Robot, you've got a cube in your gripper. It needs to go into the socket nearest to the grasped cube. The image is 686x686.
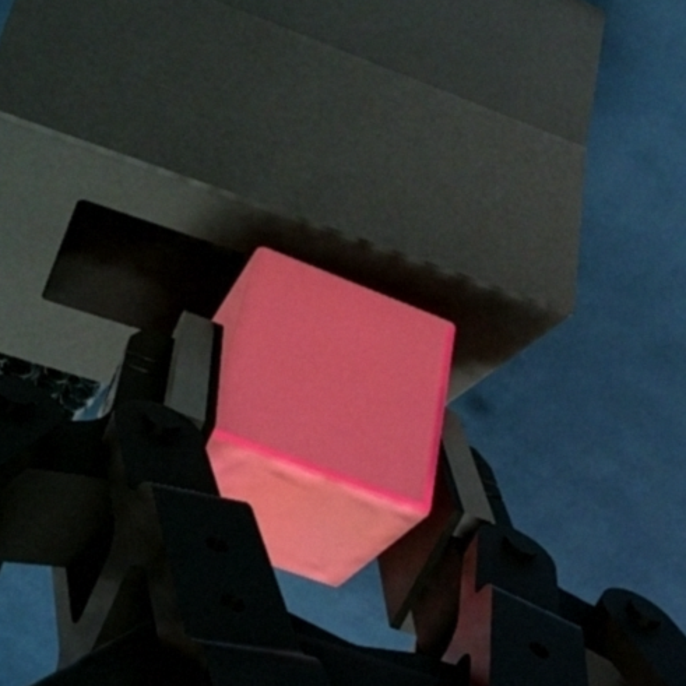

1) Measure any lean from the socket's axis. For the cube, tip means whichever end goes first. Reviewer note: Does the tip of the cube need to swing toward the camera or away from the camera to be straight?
The tip needs to swing 8° toward the camera.
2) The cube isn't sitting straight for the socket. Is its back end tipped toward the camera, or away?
Toward
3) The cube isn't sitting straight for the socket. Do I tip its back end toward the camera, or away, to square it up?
Away
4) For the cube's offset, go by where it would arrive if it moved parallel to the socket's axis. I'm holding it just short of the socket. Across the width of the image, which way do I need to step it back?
To the left.
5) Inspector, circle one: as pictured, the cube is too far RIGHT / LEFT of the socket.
Right
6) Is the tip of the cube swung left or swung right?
It's swung right.
